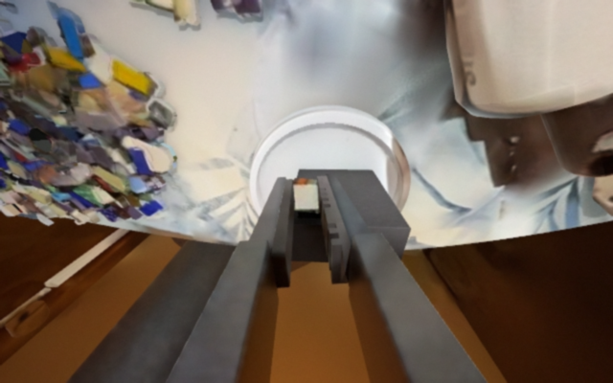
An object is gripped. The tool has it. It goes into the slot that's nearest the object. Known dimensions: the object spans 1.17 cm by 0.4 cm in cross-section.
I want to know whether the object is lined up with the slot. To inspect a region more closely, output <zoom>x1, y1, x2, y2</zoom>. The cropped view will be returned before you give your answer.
<zoom>250, 150, 350, 250</zoom>
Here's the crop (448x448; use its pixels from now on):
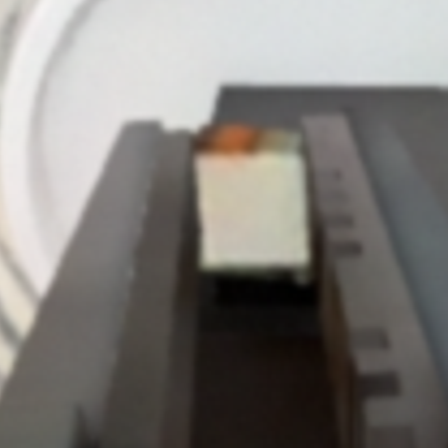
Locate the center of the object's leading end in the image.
(257, 264)
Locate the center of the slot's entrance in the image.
(274, 292)
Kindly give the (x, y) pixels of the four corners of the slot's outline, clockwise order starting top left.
(216, 277), (334, 280), (335, 307), (211, 304)
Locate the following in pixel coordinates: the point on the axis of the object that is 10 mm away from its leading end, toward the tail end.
(257, 177)
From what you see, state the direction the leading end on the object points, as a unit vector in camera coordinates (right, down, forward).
[0.01, 0.88, 0.48]
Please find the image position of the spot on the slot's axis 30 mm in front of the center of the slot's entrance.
(273, 8)
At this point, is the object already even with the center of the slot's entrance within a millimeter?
no
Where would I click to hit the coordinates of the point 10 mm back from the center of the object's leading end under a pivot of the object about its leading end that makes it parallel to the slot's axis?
(256, 177)
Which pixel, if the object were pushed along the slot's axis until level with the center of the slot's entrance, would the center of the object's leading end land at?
(257, 294)
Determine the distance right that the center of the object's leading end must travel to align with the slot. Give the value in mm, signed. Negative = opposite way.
1.7
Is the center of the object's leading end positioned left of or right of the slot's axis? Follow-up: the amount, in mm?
left, 1.7 mm
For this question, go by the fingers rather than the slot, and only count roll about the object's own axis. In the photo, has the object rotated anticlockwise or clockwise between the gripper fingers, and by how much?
It has rotated 16° clockwise between the fingers.
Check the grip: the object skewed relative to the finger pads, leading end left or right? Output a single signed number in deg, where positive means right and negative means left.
-3
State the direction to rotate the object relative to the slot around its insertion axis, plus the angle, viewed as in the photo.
counterclockwise, 10°
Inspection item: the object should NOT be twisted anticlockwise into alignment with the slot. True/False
False
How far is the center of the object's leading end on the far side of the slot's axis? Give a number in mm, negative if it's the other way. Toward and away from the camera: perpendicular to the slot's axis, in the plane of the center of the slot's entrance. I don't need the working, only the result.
-0.5
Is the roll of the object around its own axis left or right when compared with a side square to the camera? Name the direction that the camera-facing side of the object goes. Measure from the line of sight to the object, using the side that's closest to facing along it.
left
